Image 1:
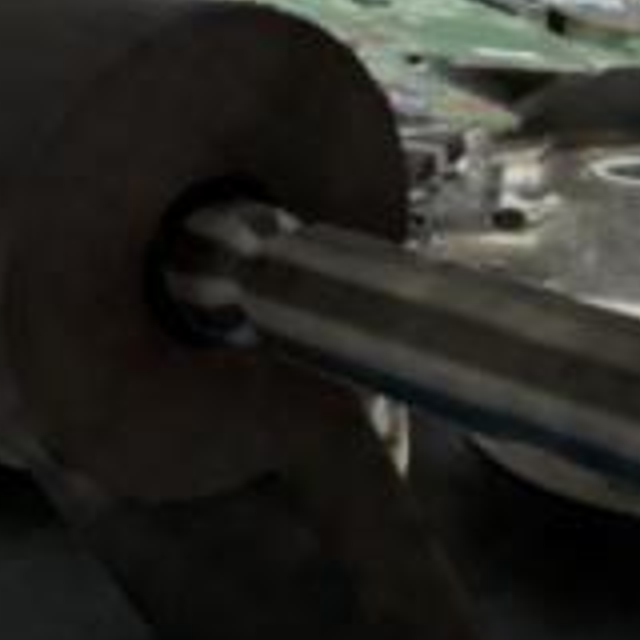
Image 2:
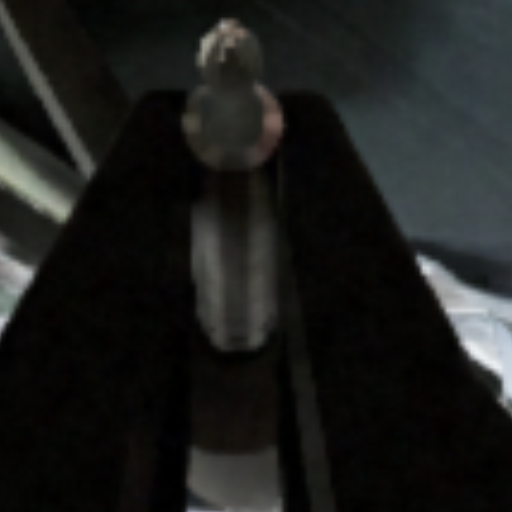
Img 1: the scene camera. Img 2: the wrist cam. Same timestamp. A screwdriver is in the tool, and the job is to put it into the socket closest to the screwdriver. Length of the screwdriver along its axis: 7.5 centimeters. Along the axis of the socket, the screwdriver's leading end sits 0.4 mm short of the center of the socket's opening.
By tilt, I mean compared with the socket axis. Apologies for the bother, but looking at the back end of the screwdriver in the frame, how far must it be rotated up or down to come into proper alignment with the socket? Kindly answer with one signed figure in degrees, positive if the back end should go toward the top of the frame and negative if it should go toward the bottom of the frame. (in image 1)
-2°
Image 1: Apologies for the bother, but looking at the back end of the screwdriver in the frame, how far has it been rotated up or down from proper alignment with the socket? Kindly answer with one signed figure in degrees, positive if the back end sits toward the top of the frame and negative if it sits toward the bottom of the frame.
+2°
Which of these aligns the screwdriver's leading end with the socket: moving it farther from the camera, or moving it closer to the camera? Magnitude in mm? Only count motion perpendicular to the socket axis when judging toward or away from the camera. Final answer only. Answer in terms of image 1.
farther, 0.7 mm
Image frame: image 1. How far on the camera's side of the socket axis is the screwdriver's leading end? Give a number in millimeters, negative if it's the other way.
0.7
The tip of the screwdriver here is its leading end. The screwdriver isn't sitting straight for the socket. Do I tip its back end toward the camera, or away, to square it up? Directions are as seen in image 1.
Away
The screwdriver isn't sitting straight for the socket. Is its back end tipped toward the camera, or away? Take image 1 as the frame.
Toward
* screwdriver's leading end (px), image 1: (213, 262)
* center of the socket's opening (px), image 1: (217, 262)
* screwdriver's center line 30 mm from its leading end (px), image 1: (580, 382)
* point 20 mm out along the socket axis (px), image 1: (460, 355)
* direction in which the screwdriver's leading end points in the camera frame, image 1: [-0.42, -0.26, 0.87]
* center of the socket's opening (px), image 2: (231, 316)
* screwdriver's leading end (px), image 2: (237, 317)
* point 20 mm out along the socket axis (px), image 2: (213, 258)
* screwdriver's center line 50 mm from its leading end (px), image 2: (233, 176)
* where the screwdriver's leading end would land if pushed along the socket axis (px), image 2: (237, 318)
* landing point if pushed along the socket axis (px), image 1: (208, 260)
